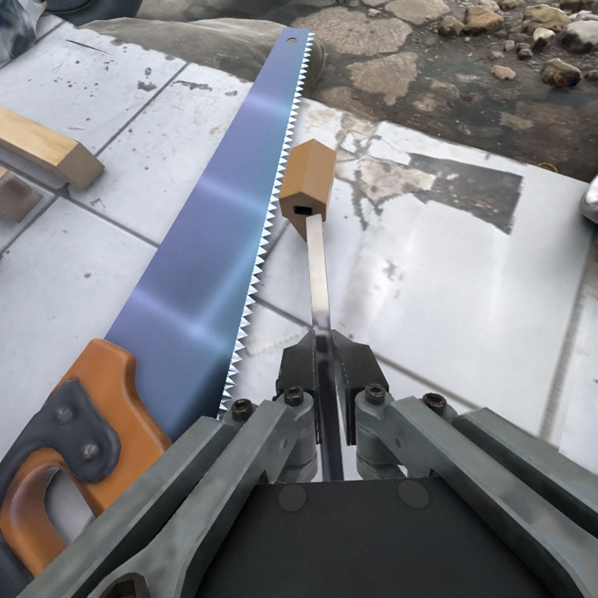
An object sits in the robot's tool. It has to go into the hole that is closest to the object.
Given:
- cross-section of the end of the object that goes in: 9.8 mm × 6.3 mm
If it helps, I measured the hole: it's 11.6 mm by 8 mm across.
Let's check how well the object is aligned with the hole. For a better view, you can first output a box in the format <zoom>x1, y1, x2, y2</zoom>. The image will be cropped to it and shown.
<zoom>270, 170, 370, 270</zoom>
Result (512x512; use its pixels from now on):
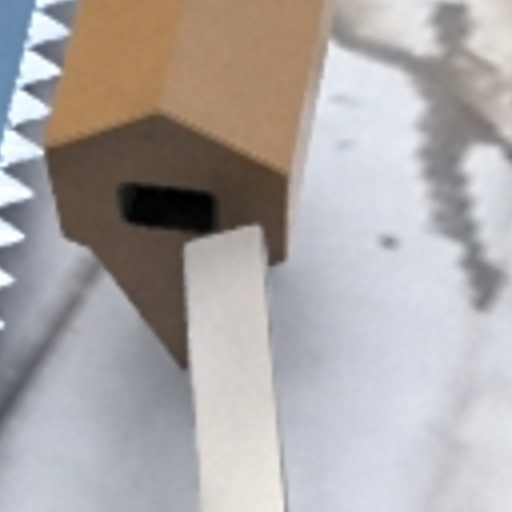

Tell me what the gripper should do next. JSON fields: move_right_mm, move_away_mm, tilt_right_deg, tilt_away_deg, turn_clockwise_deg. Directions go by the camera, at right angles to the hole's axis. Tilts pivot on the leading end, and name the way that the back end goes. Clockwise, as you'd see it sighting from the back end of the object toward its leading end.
{"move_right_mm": -7.8, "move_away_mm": 2.0, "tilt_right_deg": -13, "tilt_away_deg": 6, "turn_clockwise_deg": 8}
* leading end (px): x=224, y=246
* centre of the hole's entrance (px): x=168, y=208
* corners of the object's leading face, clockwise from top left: x=180, y=237, x=261, y=222, x=268, y=256, x=189, y=270
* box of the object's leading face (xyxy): [180, 222, 268, 270]
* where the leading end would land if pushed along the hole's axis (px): x=232, y=212
